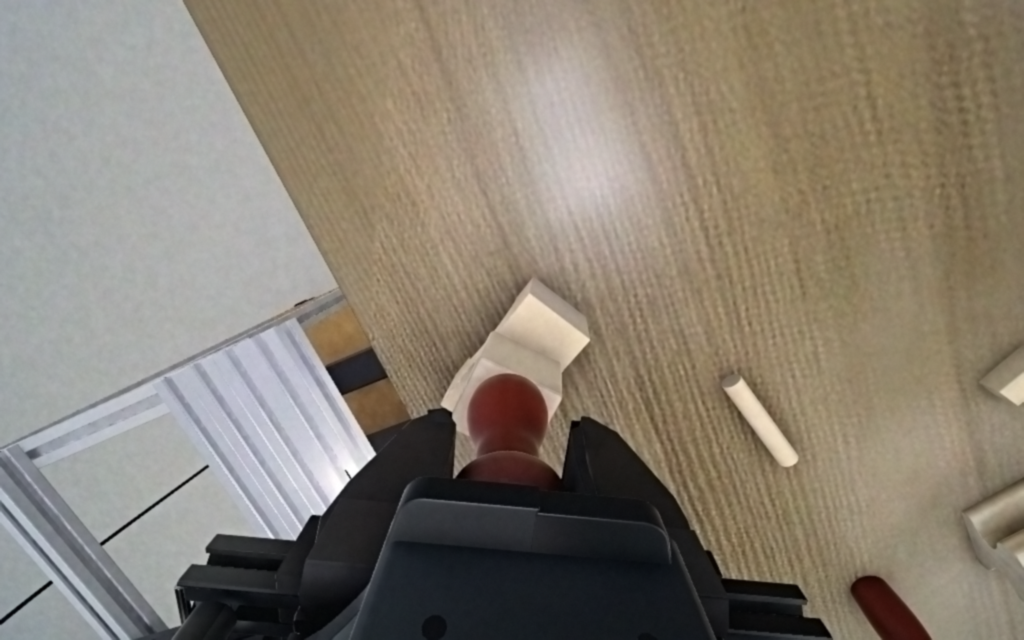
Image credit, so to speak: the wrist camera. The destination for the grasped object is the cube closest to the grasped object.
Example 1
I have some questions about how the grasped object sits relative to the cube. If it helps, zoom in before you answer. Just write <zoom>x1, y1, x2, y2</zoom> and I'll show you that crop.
<zoom>390, 290, 610, 510</zoom>
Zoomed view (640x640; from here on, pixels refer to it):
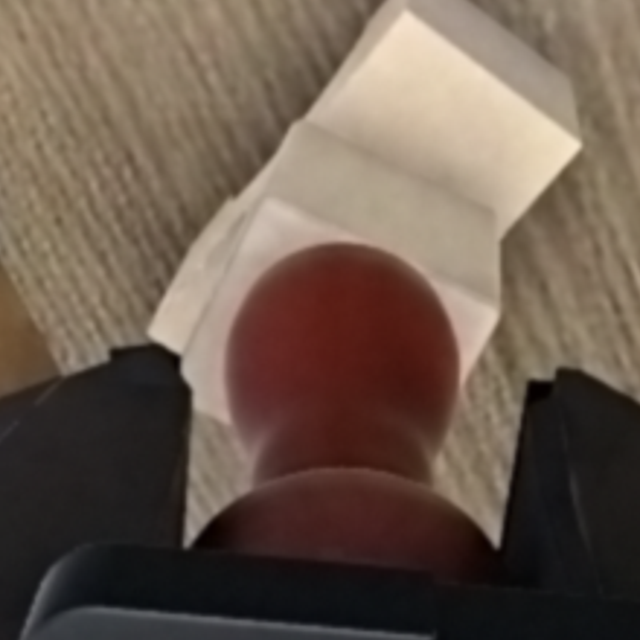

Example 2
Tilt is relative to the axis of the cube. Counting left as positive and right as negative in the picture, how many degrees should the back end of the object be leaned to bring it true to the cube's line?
6°

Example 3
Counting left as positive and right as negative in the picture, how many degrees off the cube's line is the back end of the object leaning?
-6°

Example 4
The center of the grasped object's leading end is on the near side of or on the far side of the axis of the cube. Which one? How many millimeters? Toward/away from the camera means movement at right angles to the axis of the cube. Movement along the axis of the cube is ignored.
4.5 mm to the near side

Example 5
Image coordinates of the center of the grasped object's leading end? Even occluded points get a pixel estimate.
(341, 337)

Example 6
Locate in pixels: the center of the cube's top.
(331, 358)

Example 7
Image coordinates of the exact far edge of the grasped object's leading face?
(320, 430)

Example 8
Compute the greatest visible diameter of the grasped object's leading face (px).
218

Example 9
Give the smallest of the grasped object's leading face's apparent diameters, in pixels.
193

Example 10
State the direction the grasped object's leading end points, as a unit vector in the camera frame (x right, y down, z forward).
[-0.01, -0.31, 0.95]

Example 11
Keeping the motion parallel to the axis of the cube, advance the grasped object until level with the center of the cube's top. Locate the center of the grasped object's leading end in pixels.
(344, 324)

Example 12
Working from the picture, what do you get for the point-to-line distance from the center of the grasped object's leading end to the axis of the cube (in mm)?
4.6
